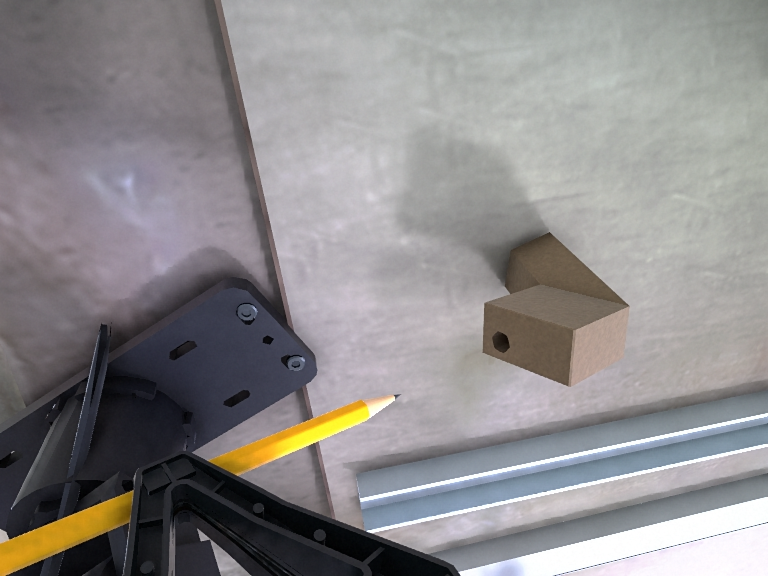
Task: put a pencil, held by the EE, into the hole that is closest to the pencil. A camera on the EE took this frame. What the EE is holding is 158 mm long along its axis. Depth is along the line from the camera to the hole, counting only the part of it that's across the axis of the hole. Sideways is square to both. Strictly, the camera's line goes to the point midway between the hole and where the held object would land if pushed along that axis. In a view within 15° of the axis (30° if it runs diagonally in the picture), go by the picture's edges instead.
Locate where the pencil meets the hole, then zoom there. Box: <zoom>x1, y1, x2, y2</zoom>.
<zoom>330, 230, 560, 460</zoom>
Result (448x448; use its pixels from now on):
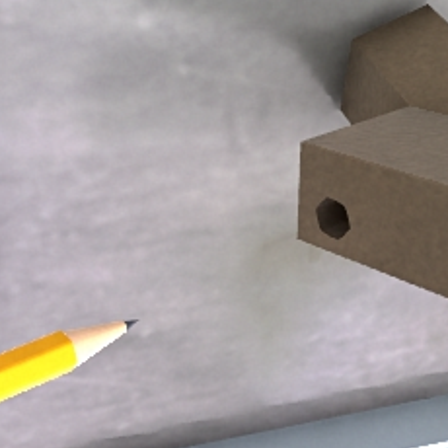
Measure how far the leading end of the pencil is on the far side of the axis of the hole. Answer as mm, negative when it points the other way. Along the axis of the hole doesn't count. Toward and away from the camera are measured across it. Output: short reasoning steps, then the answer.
Leading end at (138, 320), hole at (332, 218)
Gap along the axis ≈ 51.4 mm
Pushed straight in, it lands at (325, 241)
Its miss has a component of 15.9 px further from the camera
Scale that way ≈ 3.54 px/mm
Offset = 15.9 / 3.54 = 4.5 mm
=> 4.5
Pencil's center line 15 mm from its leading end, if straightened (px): (71, 348)
